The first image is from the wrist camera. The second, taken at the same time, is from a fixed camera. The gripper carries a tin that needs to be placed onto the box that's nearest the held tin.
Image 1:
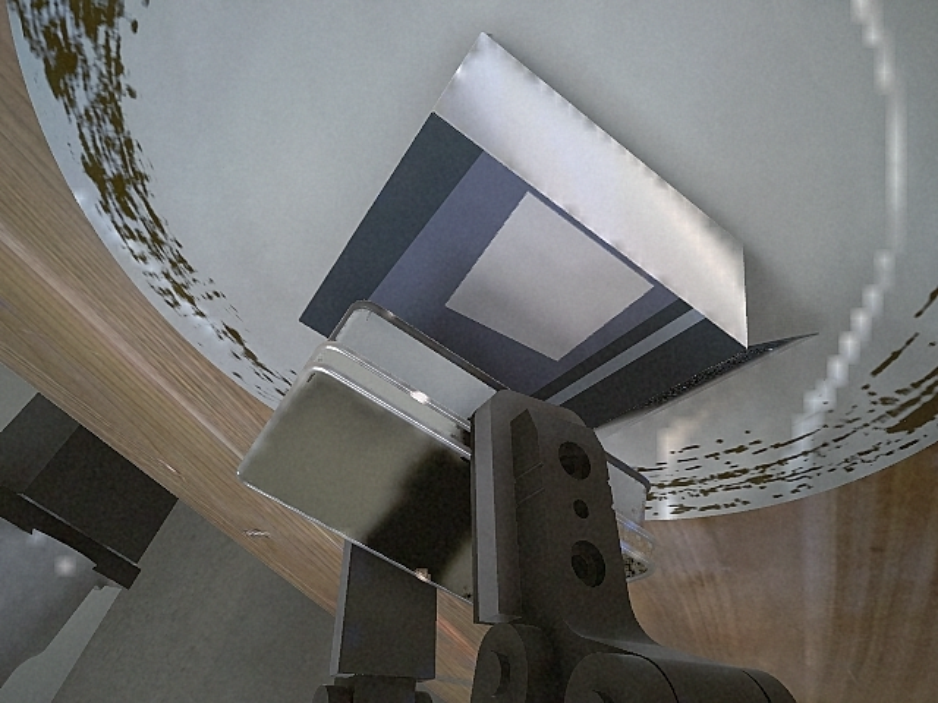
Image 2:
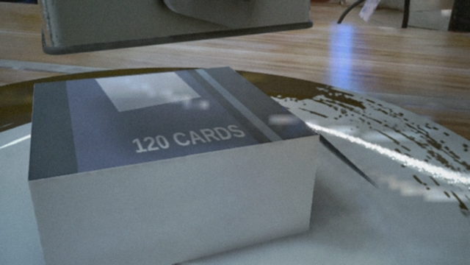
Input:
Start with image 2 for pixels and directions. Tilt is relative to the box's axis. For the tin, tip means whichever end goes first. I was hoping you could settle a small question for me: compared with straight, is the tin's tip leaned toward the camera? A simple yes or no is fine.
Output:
Yes

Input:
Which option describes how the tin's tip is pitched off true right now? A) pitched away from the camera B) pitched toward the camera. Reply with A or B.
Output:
B

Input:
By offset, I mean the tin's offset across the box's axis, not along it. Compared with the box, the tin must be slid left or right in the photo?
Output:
Left

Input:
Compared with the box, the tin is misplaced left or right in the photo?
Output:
Right

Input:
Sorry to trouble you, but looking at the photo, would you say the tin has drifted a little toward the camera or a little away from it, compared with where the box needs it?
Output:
toward

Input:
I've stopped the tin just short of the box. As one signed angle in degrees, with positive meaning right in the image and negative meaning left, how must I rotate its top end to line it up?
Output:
3°

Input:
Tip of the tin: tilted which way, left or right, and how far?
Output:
3° to the right

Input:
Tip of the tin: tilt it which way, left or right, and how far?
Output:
3° to the left
